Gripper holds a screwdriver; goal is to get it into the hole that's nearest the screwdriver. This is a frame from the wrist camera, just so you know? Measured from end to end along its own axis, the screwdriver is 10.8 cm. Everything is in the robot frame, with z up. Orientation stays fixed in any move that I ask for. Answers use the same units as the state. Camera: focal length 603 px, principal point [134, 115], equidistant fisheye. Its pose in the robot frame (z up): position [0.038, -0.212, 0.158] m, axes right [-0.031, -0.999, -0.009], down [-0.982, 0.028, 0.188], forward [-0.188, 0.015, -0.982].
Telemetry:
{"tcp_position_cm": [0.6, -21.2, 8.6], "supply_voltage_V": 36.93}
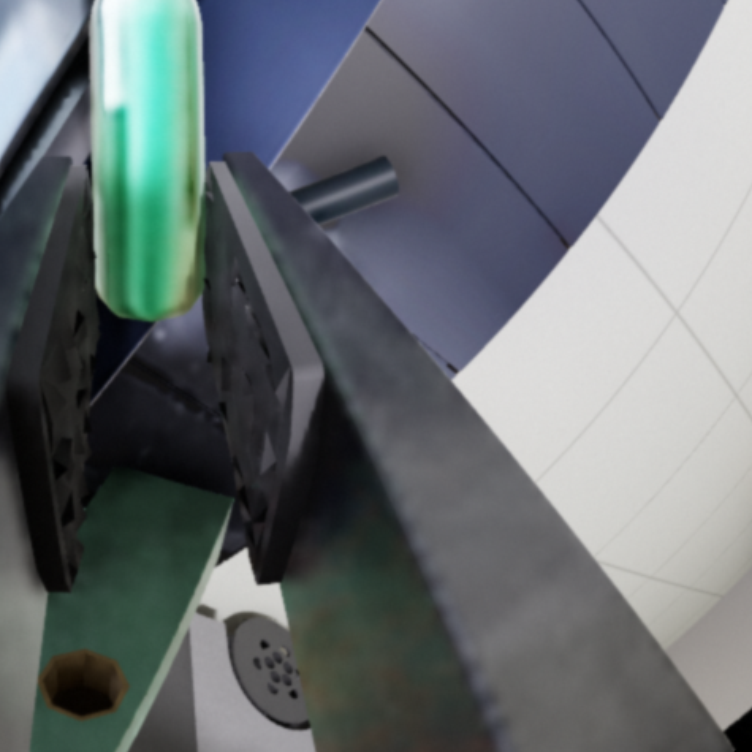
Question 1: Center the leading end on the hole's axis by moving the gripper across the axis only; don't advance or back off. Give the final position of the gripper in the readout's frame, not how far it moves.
[0.7, -20.6, 8.6]
